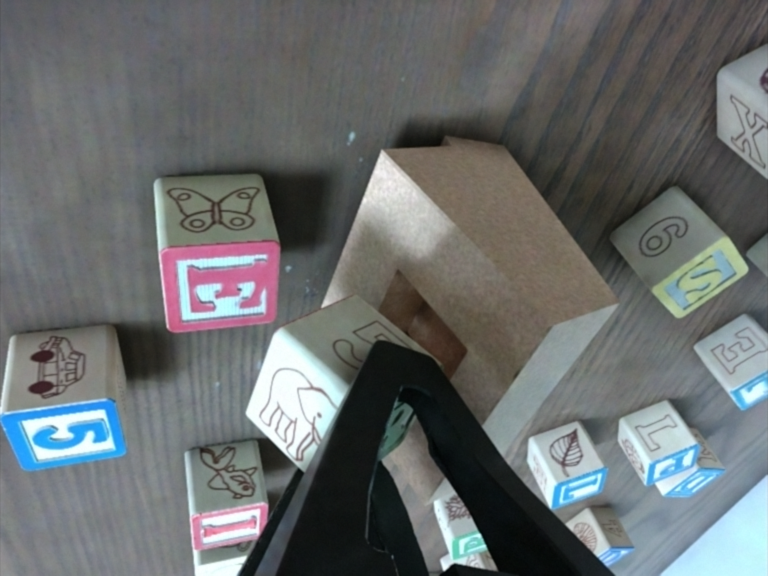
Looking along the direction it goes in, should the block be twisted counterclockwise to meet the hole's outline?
No.
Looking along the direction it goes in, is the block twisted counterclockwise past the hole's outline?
Yes.
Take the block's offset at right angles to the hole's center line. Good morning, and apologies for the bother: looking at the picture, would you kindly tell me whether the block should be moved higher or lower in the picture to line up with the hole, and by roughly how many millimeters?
Higher, by 3 mm
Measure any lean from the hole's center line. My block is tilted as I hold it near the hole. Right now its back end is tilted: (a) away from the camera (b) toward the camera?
b
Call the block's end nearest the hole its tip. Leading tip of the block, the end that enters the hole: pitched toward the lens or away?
Away
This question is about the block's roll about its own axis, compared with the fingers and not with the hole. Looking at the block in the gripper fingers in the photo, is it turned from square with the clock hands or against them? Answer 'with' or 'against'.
against
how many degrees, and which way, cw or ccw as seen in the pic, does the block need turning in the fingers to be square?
8° cw
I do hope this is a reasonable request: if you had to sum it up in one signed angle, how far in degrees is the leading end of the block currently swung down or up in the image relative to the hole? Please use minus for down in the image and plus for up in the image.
+9°
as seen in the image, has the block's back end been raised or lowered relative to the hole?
it's been lowered.
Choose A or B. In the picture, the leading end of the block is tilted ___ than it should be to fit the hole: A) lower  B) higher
B
